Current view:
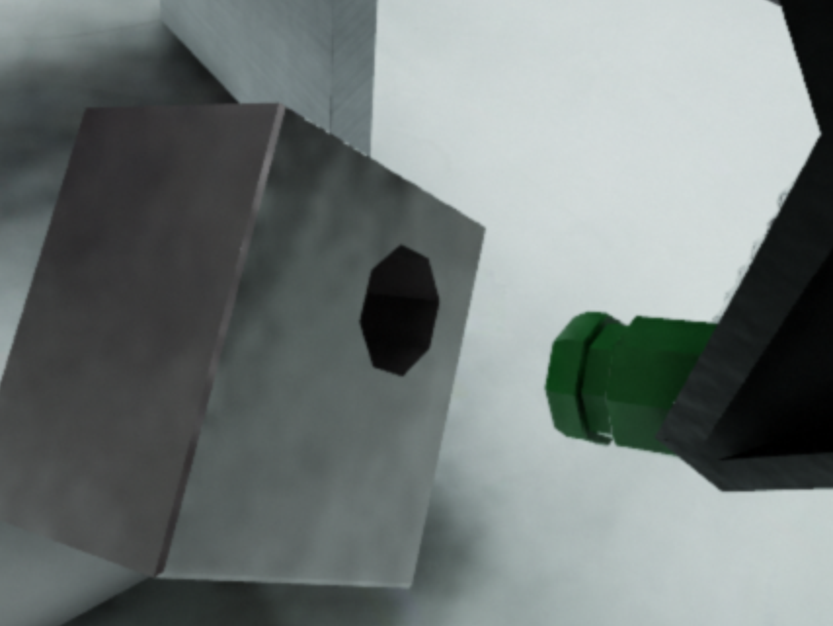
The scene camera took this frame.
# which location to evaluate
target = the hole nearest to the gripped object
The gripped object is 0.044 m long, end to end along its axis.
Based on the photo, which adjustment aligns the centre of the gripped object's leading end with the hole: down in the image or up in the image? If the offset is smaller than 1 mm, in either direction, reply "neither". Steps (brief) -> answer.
Leading end at [572, 375], hole at [401, 310]
Gap along the axis ≈ 25.0 mm
Pushed straight in, it lands at [424, 353]
Its miss has a component of 39.5 px down in the image
Scale that way ≈ 6.76 px/mm
Offset = 39.5 / 6.76 = 5.8 mm
Final answer: Up

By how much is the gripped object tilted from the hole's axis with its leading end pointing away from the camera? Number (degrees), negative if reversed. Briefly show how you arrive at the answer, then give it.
If it were straight, the gripped object would be seen about 64° from end-on
It's seen about 63° from end-on
Its tail end leans 64 - 63 = 1° towards the camera, so its leading end points away from the camera
Final answer: 1

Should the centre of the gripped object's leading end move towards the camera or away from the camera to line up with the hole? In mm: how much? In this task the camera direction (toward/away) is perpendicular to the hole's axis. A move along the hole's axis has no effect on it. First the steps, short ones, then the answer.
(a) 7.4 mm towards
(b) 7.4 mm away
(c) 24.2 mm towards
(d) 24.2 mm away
Leading end at [572, 375], hole at [401, 310]
Gap along the axis ≈ 25.0 mm
Pushed straight in, it lands at [424, 353]
Its miss has a component of 28.8 px away from the camera
Scale that way ≈ 3.9 px/mm
Offset = 28.8 / 3.9 = 7.4 mm
Final answer: a

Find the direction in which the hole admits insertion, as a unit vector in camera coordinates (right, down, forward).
[-0.82, -0.04, 0.57]

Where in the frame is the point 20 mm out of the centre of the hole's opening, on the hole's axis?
[520, 325]

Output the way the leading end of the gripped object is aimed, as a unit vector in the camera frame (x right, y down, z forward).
[-0.81, -0.03, 0.58]

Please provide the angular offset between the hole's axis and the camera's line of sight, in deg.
54 degrees

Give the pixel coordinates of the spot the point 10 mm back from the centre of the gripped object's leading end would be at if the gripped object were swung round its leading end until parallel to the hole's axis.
[640, 385]
